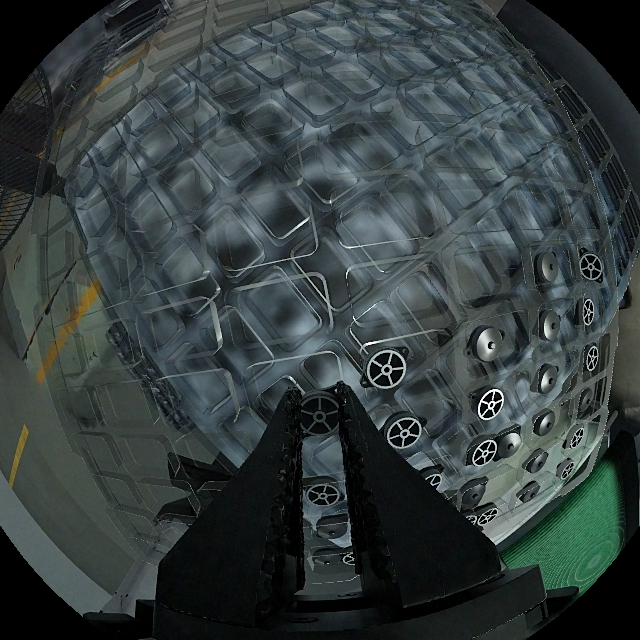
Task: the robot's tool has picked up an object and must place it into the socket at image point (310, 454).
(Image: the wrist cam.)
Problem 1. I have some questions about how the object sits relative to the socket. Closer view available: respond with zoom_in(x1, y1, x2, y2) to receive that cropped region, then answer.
zoom_in(200, 250, 510, 560)
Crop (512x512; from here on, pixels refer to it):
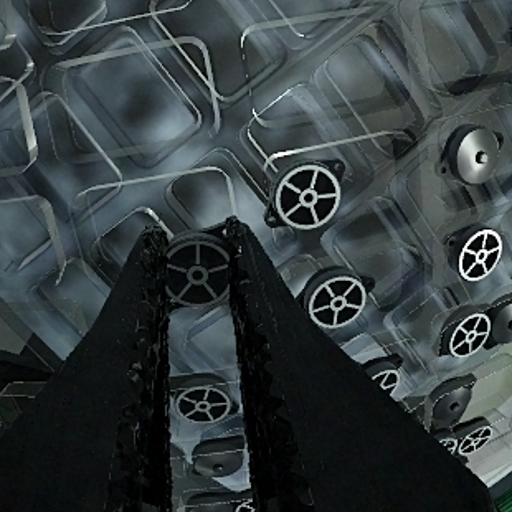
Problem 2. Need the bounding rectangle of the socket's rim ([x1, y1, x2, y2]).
[97, 284, 263, 379]
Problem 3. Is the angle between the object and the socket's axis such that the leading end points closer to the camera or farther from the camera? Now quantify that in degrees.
3.6° farther
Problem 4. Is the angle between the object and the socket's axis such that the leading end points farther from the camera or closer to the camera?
Farther
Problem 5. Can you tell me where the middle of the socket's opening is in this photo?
[182, 337]
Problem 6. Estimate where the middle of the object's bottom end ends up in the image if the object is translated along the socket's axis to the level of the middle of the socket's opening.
[197, 258]
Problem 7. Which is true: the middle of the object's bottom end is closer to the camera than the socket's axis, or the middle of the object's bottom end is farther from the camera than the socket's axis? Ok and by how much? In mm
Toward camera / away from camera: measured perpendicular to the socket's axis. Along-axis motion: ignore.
25.2 mm closer
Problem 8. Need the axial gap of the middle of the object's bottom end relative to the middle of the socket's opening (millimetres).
4.4
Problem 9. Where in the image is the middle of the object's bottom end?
[197, 265]
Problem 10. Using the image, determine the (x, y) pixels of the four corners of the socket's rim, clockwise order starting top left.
[97, 306], [250, 284], [263, 360], [122, 379]
